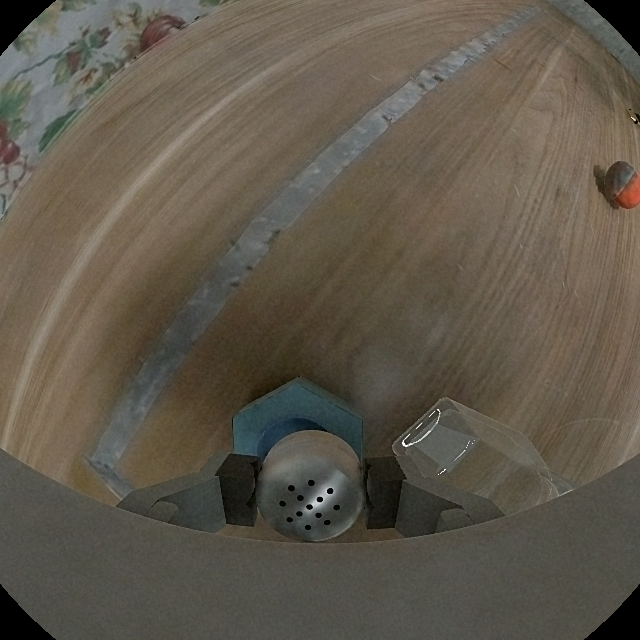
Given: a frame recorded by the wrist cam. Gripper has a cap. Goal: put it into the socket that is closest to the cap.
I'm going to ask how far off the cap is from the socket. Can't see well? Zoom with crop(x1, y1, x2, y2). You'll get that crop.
crop(220, 340, 420, 540)
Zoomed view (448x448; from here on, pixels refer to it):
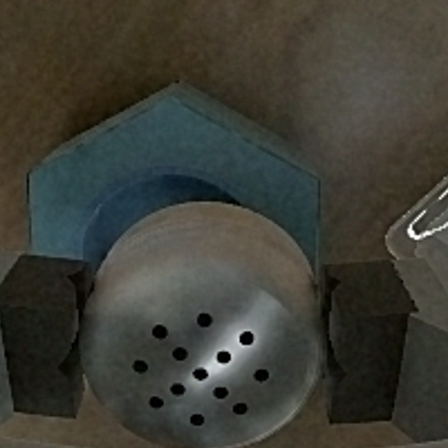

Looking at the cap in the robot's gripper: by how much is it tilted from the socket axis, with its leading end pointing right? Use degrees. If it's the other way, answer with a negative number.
+1

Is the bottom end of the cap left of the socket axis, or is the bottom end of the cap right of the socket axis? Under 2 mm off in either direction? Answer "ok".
right

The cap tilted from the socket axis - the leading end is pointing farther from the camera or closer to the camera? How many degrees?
4° farther

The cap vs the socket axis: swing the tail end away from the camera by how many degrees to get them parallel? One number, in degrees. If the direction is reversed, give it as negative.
+4

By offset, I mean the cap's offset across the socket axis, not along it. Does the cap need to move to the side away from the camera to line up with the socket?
Yes

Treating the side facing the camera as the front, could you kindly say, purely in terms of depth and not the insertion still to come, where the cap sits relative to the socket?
In front of it
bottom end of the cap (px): x=206, y=304
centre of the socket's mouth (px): x=171, y=259
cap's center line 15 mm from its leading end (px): x=202, y=347
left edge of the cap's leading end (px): x=97, y=288
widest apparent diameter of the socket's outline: 181 px
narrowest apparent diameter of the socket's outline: 161 px
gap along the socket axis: 24.7 mm
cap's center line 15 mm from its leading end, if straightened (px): x=204, y=354
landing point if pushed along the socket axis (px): x=209, y=247
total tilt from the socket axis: 4°
